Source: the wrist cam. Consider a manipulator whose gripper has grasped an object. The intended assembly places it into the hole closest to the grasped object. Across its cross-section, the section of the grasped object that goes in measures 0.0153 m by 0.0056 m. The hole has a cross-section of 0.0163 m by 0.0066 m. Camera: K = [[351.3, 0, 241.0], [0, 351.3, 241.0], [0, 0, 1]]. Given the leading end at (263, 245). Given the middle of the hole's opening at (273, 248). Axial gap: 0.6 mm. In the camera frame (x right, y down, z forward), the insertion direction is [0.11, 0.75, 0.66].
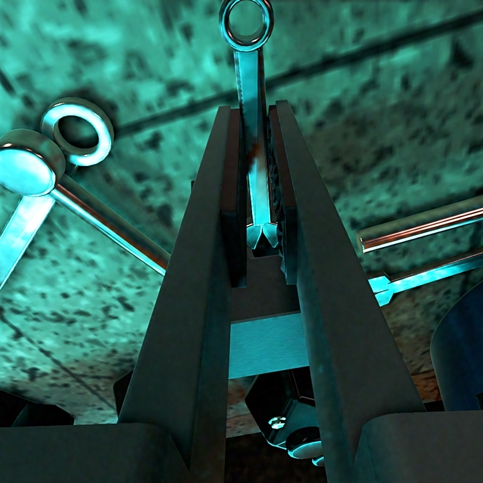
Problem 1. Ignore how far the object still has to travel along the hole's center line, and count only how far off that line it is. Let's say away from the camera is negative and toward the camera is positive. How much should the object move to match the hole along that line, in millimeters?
+1.6 mm
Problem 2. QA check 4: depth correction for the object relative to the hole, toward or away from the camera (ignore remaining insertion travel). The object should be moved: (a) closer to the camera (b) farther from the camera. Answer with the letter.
a
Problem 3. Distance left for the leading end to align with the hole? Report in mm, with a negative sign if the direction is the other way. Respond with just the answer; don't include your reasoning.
-3.8
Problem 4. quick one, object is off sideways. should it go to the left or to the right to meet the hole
to the right
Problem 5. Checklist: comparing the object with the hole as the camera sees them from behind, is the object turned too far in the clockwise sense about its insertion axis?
Yes
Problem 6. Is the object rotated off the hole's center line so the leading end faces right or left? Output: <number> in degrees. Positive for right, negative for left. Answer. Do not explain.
0
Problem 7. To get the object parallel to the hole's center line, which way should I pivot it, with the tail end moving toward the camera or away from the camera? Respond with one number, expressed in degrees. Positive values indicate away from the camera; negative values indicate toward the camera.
1
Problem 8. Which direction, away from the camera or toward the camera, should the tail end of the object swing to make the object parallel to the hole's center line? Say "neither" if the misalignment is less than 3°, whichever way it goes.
neither
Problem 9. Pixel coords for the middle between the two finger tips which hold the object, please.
(255, 138)
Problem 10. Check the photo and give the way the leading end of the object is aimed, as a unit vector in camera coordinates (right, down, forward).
[0.10, 0.74, 0.67]
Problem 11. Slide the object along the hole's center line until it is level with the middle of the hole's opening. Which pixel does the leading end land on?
(263, 246)
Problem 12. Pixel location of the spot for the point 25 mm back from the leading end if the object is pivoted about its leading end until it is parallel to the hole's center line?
(258, 189)
